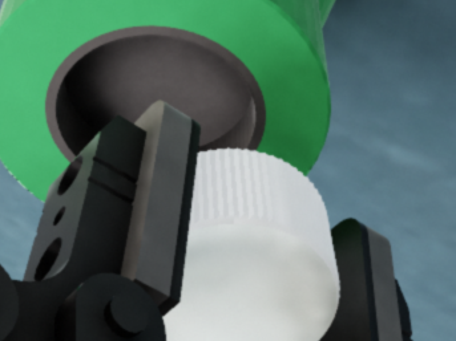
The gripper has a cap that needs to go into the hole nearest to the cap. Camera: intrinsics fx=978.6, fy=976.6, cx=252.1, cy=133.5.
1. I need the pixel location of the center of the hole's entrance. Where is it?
[156, 117]

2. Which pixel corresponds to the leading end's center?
[226, 230]

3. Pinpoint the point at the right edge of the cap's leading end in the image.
[326, 231]

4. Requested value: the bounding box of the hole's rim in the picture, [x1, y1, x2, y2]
[55, 35, 254, 189]

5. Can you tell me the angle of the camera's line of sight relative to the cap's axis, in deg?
39.4

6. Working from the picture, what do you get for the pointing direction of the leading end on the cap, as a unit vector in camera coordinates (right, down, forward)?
[-0.07, -0.55, 0.83]

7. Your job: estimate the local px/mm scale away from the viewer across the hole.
4.4

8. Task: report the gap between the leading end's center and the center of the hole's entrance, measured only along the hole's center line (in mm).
21.9

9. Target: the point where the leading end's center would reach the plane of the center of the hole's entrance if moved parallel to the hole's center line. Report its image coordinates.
[227, 143]

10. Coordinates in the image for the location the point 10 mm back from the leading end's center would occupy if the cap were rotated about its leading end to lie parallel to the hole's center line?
[226, 276]

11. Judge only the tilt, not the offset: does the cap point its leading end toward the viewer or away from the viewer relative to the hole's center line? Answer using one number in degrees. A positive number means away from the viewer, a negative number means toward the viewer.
6.3

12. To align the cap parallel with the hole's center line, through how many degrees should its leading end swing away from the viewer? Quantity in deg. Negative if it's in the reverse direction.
-6.3

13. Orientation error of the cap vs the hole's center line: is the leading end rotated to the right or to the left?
left

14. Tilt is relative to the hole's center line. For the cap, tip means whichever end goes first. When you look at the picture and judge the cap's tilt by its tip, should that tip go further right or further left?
The tip should go further right.

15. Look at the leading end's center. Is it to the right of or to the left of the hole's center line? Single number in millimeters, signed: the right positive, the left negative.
12.7

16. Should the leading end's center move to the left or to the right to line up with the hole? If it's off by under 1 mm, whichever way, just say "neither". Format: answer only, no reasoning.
left

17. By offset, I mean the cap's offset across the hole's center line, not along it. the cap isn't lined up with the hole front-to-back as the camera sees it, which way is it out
back, away from the camera

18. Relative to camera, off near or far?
Far
